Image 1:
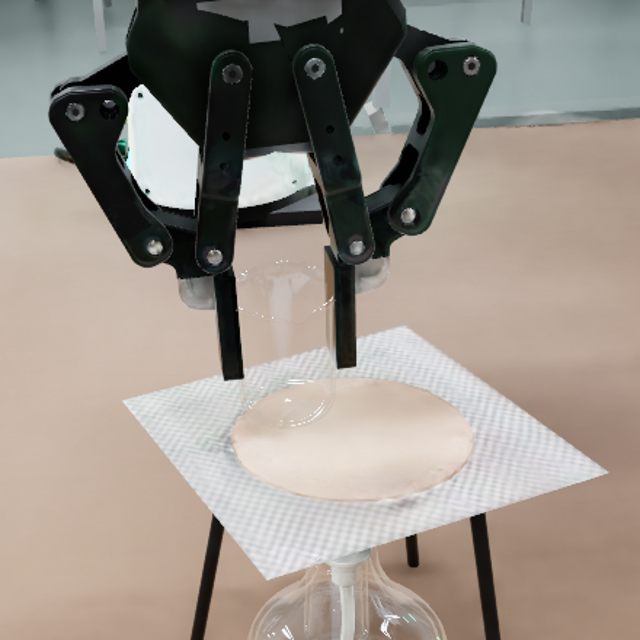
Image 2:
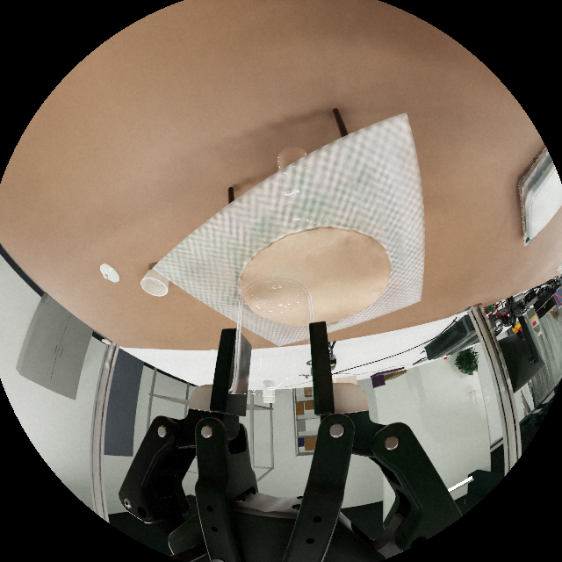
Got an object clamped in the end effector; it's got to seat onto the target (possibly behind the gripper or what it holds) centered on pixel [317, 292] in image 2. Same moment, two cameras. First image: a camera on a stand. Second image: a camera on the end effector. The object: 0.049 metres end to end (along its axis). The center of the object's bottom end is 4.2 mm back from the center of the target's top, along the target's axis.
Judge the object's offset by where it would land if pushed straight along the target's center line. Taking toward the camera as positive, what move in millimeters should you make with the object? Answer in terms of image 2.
-11.2 mm
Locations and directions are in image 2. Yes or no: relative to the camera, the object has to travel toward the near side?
No
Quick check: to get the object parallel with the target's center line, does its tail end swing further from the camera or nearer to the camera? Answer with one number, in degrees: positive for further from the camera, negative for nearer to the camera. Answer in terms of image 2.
-6
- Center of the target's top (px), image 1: (351, 430)
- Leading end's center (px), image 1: (288, 407)
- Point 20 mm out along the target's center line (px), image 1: (352, 380)
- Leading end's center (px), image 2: (275, 291)
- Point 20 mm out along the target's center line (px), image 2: (323, 325)
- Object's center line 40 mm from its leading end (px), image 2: (275, 373)
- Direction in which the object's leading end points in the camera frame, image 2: [-0.01, -0.84, 0.54]
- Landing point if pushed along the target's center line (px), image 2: (275, 284)
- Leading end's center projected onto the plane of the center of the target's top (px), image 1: (288, 417)
